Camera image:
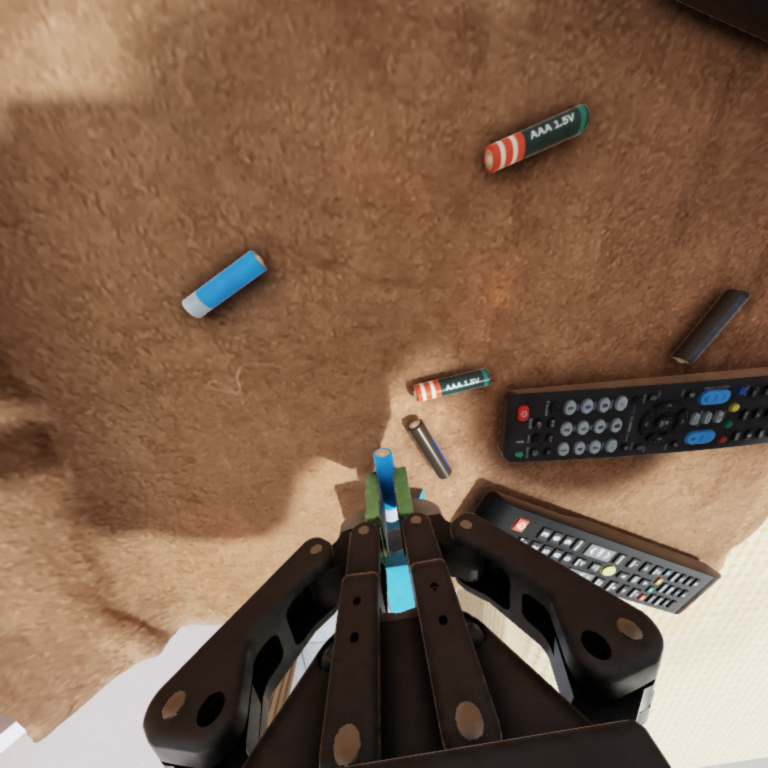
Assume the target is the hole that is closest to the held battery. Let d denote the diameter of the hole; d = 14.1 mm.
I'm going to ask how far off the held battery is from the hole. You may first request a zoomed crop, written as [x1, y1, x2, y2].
[330, 470, 450, 590]
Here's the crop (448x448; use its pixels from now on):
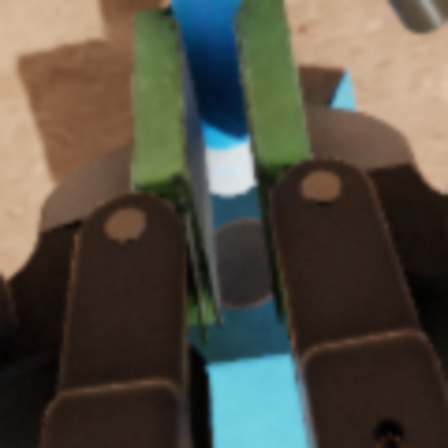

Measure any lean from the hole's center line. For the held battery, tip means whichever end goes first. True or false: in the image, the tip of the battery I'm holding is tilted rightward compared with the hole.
False

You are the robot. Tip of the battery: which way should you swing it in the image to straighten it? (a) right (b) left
a

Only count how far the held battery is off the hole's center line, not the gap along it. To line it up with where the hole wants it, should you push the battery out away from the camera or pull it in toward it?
Pull in

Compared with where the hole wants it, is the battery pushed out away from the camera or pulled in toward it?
Pushed out

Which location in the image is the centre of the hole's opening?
(243,261)

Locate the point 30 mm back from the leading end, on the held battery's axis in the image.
(207,11)

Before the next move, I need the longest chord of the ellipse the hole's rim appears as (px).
93 px

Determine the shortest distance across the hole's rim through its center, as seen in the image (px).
80 px

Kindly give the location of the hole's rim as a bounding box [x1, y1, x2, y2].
[198, 222, 288, 304]

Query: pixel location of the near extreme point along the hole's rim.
(253,302)

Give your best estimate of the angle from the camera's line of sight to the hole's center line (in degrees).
41°

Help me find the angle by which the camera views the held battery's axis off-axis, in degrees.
46°

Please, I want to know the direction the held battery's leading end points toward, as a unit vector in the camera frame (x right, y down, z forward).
[0.13, 0.94, 0.30]

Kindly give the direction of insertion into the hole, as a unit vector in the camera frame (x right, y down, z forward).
[0.19, 0.92, 0.34]

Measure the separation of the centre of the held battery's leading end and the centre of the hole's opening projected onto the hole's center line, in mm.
9 mm

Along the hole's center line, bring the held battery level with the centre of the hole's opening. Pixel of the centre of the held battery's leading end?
(241,214)

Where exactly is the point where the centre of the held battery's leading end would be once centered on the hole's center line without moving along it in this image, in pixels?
(232,216)

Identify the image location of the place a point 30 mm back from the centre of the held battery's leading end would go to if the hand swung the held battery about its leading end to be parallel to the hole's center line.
(194,18)
